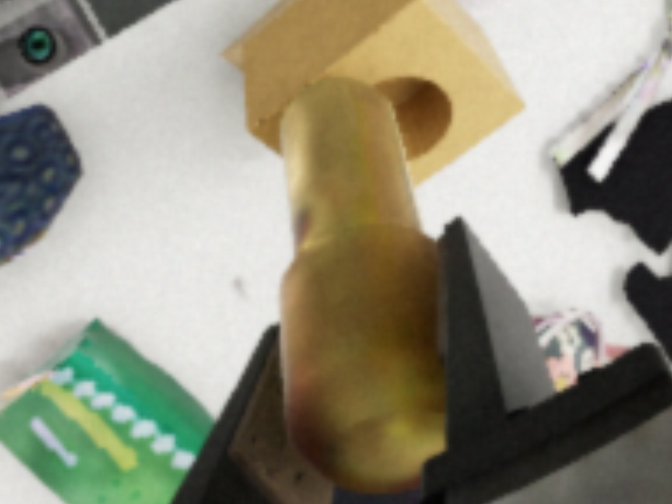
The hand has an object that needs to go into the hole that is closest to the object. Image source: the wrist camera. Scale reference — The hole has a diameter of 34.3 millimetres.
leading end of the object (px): (337, 125)
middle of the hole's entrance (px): (397, 122)
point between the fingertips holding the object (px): (394, 322)
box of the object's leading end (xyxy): [281, 75, 391, 171]
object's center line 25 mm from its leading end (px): (345, 172)
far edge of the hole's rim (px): (406, 162)
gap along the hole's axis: 6 mm
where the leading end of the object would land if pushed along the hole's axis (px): (334, 113)

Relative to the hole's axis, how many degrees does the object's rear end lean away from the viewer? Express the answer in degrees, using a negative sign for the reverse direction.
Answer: -10.6

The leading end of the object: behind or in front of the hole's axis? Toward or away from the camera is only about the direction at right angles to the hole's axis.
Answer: in front

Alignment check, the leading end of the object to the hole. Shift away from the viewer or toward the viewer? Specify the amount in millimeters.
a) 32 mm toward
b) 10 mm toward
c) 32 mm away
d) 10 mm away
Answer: d
